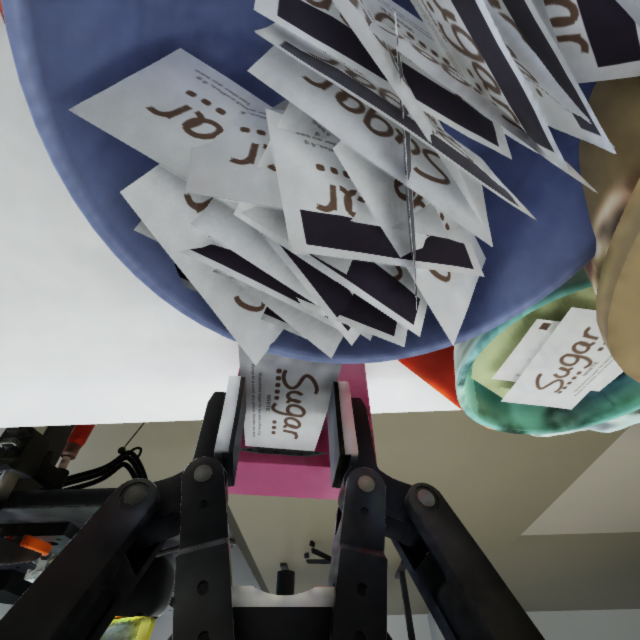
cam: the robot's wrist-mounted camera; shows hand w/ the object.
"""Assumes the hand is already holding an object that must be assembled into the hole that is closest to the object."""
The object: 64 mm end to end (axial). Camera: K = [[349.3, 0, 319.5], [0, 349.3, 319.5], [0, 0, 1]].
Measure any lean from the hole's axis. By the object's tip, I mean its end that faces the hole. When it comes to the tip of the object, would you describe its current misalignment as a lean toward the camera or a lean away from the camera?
Toward
